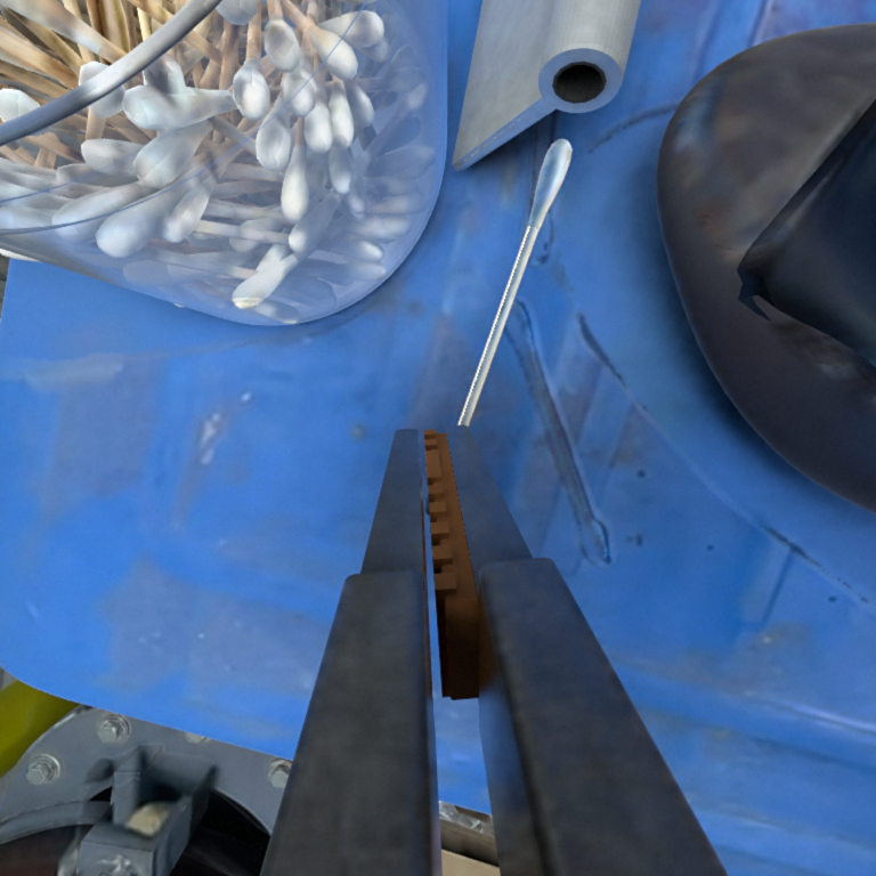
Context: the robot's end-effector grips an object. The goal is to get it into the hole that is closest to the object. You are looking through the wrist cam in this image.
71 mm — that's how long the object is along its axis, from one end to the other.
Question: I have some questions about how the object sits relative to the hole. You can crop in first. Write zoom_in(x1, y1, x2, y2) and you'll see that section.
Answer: zoom_in(350, 0, 700, 350)
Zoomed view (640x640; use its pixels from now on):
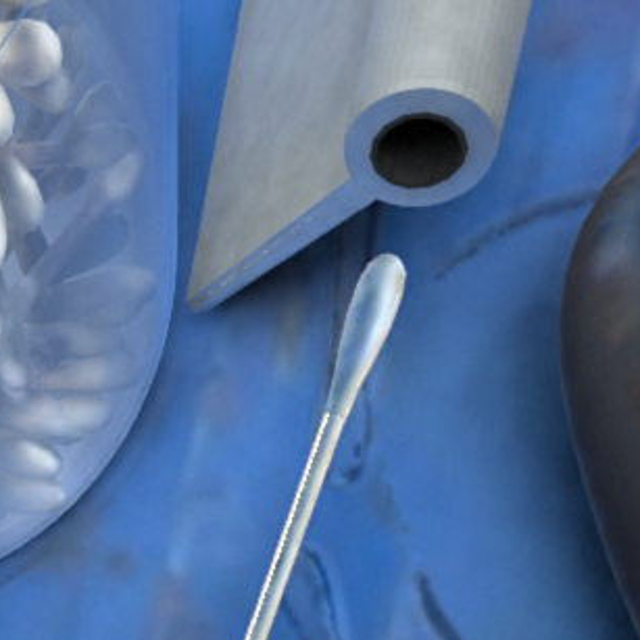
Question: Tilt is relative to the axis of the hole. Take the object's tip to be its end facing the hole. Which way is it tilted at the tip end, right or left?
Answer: right
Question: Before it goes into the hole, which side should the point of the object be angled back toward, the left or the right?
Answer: It should be angled back toward the left.
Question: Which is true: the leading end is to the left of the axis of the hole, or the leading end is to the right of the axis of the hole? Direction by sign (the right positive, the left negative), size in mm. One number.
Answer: 0
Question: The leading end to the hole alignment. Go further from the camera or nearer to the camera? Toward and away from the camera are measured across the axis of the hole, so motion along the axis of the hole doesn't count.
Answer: Nearer
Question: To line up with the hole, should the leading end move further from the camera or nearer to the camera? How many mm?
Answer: 5 mm nearer
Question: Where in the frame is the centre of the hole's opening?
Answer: (417,152)
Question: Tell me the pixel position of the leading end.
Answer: (390,259)
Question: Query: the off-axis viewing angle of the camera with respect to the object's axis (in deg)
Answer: 58.7
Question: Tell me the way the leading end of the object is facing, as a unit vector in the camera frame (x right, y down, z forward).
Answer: [0.32, -0.94, -0.13]
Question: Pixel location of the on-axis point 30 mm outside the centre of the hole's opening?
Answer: (341,502)
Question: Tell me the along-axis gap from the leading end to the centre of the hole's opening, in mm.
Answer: 6
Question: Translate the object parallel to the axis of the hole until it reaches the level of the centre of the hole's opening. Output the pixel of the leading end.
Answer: (404,193)
